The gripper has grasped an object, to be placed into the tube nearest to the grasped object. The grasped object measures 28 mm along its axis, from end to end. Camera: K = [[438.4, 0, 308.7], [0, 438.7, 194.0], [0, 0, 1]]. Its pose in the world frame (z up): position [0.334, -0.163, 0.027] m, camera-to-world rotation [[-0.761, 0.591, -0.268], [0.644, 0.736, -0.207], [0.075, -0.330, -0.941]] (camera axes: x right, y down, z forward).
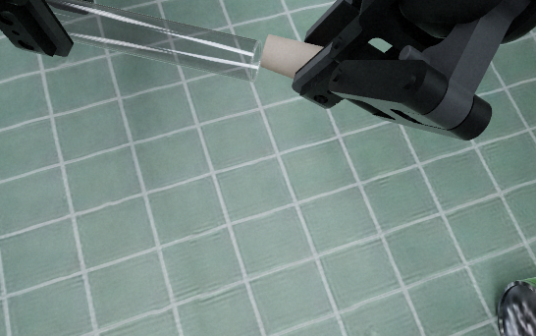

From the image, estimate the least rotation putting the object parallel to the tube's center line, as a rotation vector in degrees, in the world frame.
[6, 4, 0]
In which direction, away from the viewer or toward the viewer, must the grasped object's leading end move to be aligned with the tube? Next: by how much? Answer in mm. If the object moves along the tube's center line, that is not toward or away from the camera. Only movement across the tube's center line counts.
Hard to tell from this view: somewhere between 11.0 mm toward and 0.0 mm. A closer look or another angle would help.
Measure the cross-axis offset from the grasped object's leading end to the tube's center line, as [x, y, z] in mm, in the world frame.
[5.3, 4.0, -0.7]
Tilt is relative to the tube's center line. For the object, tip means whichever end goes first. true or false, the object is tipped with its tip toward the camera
true
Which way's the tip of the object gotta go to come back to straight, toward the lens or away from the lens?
Away
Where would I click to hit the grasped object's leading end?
(264, 50)
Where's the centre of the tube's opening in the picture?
(257, 61)
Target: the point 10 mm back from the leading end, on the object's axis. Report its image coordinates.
(284, 56)
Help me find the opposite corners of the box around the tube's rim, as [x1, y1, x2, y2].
[252, 43, 261, 80]
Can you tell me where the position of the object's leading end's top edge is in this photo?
(268, 33)
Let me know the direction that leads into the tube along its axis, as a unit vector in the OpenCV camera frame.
[-0.97, -0.22, 0.02]
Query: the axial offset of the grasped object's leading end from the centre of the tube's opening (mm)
1.7
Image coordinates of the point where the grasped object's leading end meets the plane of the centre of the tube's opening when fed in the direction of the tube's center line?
(260, 49)
